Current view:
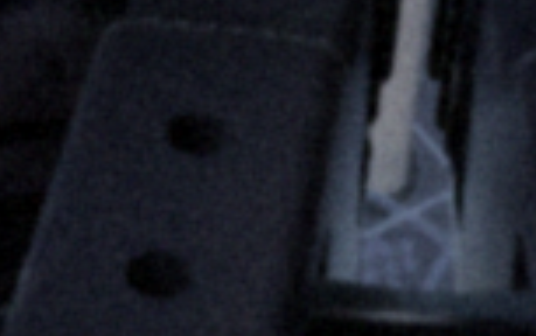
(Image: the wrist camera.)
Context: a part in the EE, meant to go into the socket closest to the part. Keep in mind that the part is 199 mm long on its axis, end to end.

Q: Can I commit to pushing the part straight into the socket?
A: Not yet. Tilt the part's top 14° down in the image, pivoting on its lower end. Then guide it straight in.
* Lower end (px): (383, 169)
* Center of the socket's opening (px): (383, 161)
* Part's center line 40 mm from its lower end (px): (395, 58)
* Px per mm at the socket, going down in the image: 8.5
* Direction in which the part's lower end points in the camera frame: [-0.04, 0.48, 0.88]
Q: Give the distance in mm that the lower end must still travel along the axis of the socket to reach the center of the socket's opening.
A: Hard to tell from nearly end-on: roughly 0 to 26 mm. A look from the side would help.
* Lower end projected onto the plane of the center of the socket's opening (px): (383, 170)
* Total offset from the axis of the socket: 1.0 mm
